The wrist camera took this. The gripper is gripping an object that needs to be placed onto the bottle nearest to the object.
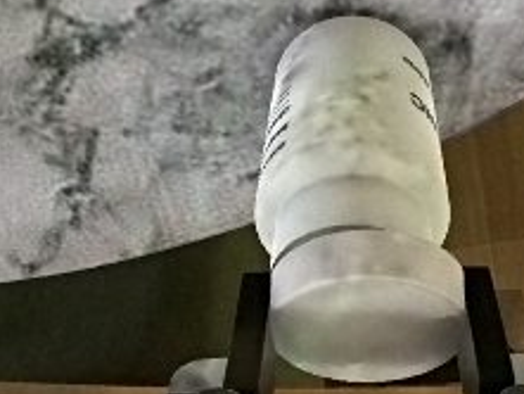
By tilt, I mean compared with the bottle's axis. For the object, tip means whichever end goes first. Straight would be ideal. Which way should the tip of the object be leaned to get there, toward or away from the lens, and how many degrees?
Away from the lens, 7.6°

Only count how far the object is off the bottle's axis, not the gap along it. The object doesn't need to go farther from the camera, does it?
Yes, it does.

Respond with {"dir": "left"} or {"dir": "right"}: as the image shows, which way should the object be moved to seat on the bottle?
{"dir": "left"}

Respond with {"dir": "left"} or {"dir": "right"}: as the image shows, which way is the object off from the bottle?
{"dir": "right"}
